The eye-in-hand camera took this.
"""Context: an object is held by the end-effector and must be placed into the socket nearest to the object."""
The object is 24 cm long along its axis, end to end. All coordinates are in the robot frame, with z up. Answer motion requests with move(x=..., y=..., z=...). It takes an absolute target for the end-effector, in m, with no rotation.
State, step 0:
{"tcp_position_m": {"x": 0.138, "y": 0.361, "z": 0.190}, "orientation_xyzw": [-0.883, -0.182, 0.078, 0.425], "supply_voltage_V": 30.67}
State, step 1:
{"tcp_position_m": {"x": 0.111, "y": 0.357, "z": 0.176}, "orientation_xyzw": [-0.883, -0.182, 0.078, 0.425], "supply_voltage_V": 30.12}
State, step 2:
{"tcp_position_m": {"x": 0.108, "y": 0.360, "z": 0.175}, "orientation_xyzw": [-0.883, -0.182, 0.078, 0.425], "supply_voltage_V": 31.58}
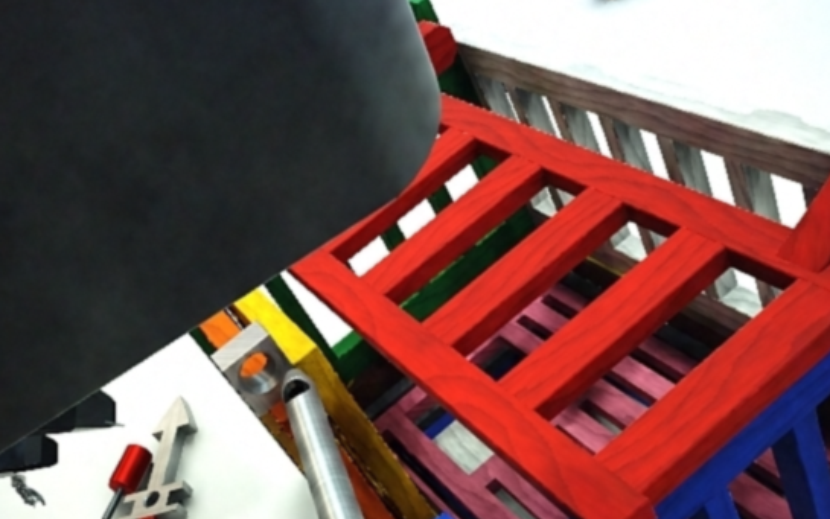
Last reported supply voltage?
31.58 V

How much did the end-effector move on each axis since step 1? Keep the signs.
{"x": -0.003, "y": 0.003, "z": -0.001}
